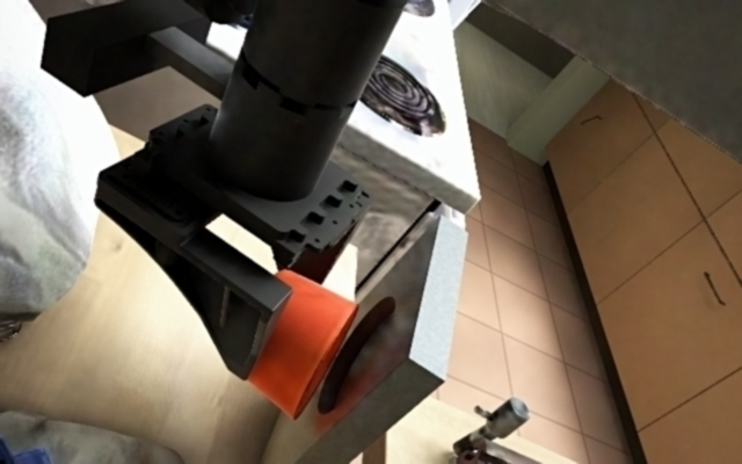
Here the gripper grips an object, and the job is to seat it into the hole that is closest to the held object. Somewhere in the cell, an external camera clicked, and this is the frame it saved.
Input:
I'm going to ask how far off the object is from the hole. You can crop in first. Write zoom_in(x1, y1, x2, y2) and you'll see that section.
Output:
zoom_in(200, 154, 510, 464)
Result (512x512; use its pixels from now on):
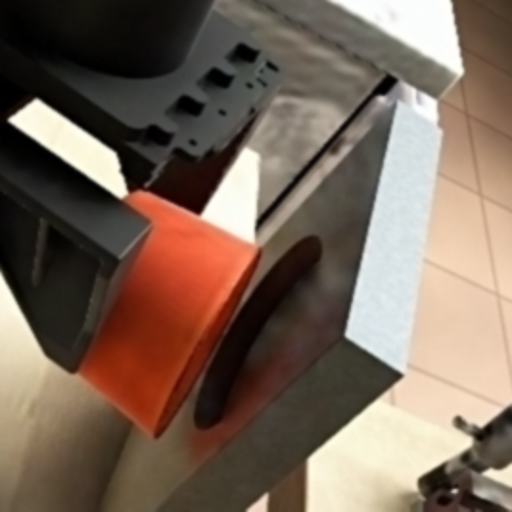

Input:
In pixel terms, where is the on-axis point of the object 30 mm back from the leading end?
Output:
(134, 299)

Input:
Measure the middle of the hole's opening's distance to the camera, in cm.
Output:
38.6 cm

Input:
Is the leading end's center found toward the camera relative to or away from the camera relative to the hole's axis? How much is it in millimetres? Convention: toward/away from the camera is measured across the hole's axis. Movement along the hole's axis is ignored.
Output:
Unclear from this view: somewhere between 8.0 mm toward and 4.0 mm away. A closer look or another angle would help.

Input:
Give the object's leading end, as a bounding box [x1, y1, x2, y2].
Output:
[155, 248, 262, 440]

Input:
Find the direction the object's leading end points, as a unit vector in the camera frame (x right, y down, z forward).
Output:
[0.88, 0.47, -0.10]

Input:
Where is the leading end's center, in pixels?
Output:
(210, 342)

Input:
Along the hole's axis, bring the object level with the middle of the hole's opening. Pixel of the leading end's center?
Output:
(238, 360)

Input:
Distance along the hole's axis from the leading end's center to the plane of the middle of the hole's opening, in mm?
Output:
11.4 mm

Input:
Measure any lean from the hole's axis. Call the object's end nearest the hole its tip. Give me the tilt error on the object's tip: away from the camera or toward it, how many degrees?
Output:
Toward the camera, 16°

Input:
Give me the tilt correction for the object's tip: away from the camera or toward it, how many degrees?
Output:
Away from the camera, 16°

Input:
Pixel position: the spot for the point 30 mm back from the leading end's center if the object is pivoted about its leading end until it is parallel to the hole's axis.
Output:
(137, 296)

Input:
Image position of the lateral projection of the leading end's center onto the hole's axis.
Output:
(229, 312)

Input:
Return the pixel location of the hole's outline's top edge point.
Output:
(315, 234)

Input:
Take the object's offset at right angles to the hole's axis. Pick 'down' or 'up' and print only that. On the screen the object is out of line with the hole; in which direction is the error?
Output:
down

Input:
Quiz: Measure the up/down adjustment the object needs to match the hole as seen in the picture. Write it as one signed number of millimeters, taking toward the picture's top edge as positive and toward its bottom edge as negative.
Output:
+12.0 mm

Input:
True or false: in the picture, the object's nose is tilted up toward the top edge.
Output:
True
